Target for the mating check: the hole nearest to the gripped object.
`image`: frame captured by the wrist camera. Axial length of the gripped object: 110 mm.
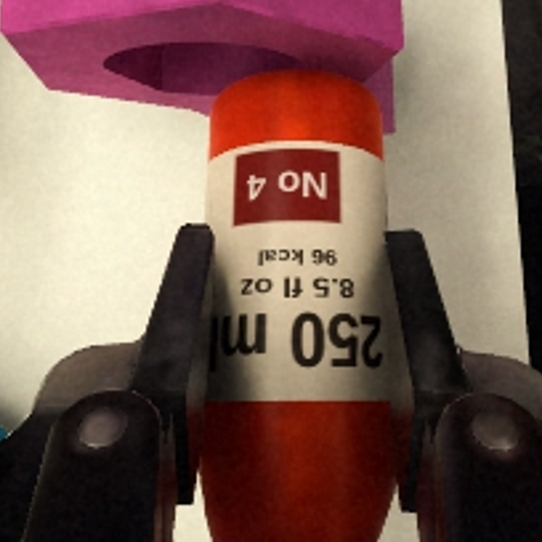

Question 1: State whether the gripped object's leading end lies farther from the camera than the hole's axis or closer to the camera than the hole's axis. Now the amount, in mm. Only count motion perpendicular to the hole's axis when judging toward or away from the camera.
Farther, 5.4 mm

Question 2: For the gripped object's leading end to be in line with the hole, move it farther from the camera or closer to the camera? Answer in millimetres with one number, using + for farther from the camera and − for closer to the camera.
-5.4

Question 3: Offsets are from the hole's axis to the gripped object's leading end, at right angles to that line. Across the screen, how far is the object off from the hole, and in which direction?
16.8 mm to the right

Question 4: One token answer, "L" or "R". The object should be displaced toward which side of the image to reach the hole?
L

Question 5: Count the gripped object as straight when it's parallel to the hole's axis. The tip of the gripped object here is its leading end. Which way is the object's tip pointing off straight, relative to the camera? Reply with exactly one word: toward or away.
away

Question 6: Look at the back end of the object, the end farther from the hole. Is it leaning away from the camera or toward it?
Toward it

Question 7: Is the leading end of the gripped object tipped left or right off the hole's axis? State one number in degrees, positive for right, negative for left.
0.9
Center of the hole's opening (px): (206, 72)
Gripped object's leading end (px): (295, 100)
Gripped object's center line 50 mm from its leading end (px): (297, 378)
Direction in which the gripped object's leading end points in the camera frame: [-0.01, -0.92, 0.40]
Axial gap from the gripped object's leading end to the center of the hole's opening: 4.2 mm
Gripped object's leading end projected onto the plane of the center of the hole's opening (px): (295, 80)
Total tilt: 12.3 deg
